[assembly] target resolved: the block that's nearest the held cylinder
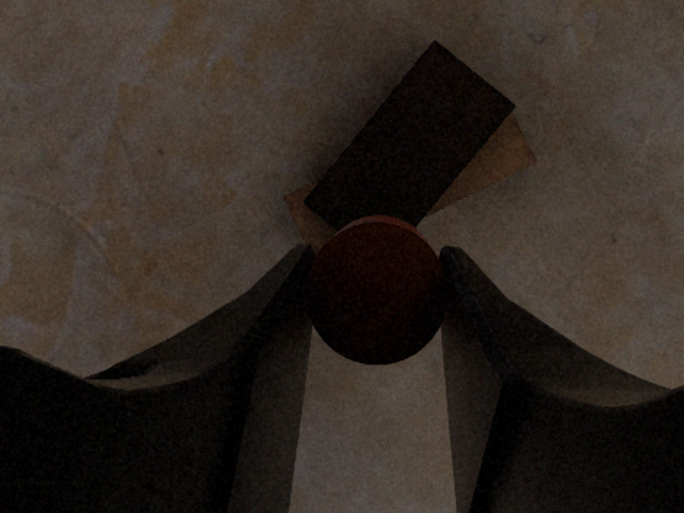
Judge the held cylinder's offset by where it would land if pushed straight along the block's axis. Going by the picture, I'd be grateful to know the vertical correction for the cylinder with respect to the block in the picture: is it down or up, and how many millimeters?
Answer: Up, 30.4 mm

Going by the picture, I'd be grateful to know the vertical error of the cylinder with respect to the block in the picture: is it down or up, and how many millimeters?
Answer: Down, 30.4 mm
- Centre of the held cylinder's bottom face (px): [379, 273]
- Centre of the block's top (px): [408, 154]
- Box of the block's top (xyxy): [300, 38, 517, 269]
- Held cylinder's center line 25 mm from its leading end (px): [376, 290]
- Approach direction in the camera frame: [0.05, -0.03, 1.00]
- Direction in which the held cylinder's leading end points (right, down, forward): [0.03, 0.01, 1.00]

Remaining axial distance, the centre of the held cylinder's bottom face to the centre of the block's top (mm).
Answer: Unclear from nearly end-on: about 15 to 34 mm. A look from the side would help.
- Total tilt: 3°
